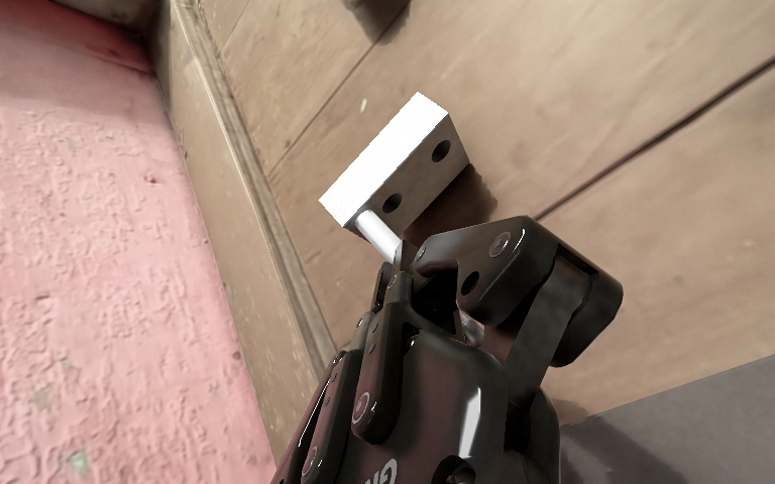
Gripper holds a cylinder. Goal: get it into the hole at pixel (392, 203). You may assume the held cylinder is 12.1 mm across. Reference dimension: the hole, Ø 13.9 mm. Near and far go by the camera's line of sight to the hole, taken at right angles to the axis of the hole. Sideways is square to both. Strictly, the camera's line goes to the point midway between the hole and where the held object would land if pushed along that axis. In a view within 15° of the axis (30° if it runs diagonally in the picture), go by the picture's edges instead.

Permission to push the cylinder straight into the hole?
Not yet. Tilt the cylinder's rear end 5.8° toward the camera, pivoting on its leading end. Move the cylinder 17 mm right and 11 mm away from the camera. Then guide it straight in.
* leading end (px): (363,218)
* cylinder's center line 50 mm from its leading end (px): (427,285)
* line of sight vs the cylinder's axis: 62.3°
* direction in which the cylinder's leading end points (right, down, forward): [-0.64, -0.67, 0.38]
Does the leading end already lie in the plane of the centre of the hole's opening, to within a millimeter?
yes
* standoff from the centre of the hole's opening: 1 mm
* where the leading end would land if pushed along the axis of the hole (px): (363,217)
